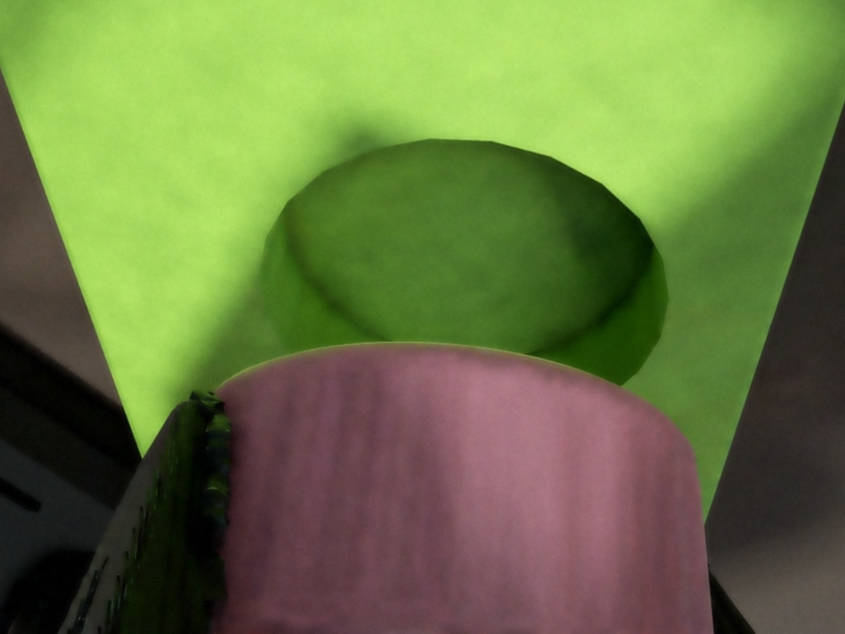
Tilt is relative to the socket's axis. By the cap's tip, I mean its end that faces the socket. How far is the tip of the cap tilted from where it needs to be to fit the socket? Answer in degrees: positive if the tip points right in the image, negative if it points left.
-1.7°
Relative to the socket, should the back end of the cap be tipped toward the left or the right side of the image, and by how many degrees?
Toward the left side, 1.7 degrees
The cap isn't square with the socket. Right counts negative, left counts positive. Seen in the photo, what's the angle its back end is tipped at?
-1.7°
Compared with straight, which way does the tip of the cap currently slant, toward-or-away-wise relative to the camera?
Toward the camera
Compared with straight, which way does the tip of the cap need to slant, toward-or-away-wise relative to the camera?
Away from the camera
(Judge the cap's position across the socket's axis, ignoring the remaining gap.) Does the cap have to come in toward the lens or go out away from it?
out
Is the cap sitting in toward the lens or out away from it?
in
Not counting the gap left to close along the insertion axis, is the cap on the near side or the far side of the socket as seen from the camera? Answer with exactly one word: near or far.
near
